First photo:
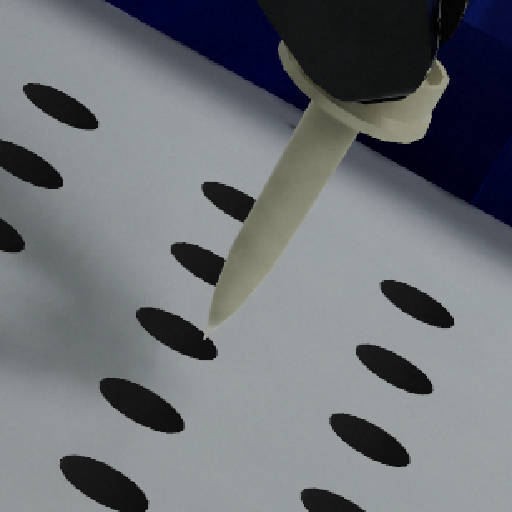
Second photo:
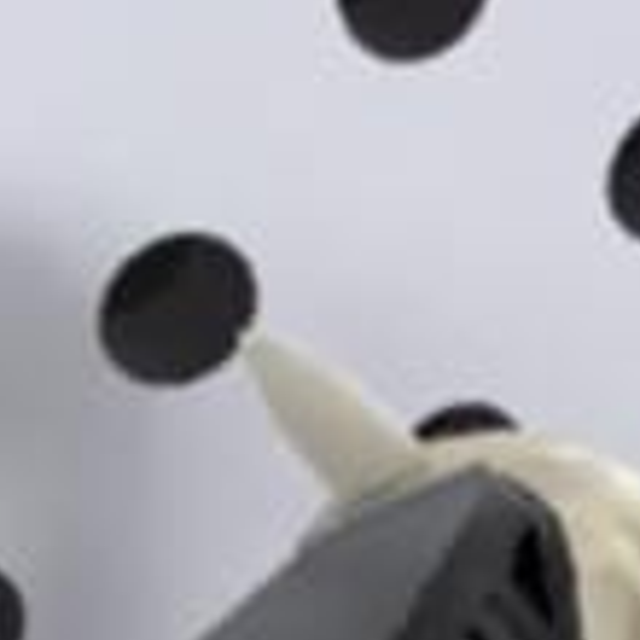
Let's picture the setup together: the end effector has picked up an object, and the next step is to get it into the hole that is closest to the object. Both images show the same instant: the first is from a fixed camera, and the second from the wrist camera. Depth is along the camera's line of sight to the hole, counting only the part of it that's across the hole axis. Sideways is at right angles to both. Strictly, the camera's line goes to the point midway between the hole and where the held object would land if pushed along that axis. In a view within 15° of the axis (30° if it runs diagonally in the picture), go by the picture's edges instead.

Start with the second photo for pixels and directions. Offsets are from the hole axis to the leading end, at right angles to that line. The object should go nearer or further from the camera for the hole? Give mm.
Further, 2 mm.
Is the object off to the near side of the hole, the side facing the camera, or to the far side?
near
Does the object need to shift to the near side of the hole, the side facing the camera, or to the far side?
far
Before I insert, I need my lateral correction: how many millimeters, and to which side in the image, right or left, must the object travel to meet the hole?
2 mm, left
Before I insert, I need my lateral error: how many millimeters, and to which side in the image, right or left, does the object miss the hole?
2 mm, right
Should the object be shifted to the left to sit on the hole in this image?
Yes
